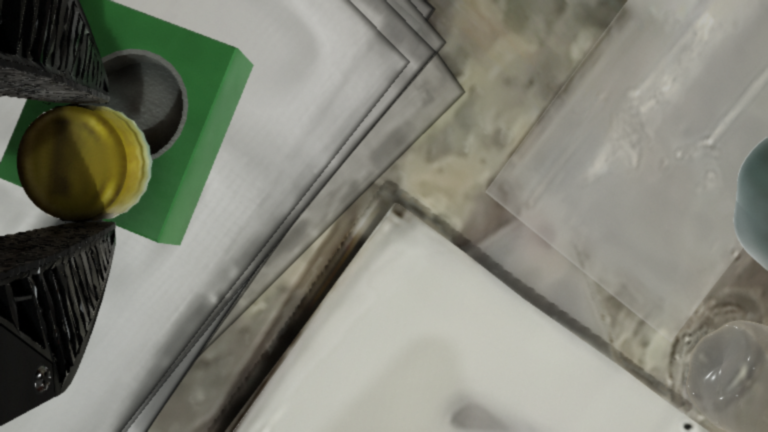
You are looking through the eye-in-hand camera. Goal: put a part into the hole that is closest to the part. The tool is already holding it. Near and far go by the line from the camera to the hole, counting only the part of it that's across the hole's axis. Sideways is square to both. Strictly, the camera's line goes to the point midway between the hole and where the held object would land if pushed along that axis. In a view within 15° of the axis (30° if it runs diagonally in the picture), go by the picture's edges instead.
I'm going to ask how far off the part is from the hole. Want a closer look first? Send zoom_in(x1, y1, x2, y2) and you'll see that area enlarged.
zoom_in(0, 0, 370, 370)
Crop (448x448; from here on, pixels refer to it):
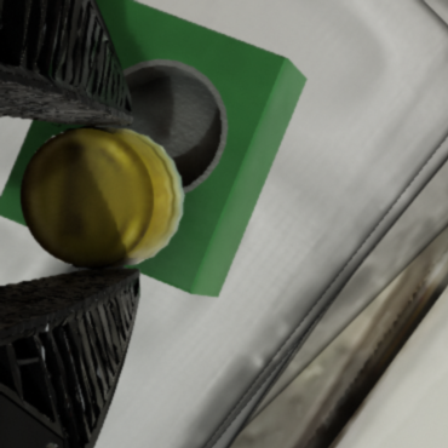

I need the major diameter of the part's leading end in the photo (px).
140

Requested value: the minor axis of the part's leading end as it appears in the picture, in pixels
133

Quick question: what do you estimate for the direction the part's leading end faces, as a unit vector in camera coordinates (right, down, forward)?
[0.08, -0.07, 0.99]

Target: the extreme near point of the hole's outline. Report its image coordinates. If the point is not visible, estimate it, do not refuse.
(216, 154)

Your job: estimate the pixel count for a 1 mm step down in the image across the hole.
4.5

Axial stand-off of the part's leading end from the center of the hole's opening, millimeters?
14.6 mm

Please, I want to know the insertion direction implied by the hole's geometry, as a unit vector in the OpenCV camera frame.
[0.08, 0.08, 0.99]

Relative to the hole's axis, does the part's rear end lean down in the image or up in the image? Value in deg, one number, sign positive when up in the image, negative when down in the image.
-8

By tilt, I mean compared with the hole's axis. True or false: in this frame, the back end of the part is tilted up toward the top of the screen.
False

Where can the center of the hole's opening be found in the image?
(157, 129)

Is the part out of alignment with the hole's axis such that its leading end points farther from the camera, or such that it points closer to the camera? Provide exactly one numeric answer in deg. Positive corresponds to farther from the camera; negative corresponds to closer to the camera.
4

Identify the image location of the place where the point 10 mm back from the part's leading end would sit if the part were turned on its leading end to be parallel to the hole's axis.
(94, 190)

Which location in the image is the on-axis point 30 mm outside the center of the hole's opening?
(95, 96)

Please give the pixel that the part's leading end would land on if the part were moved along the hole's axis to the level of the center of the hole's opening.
(146, 207)

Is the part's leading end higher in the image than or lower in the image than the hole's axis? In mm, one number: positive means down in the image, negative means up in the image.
16.7
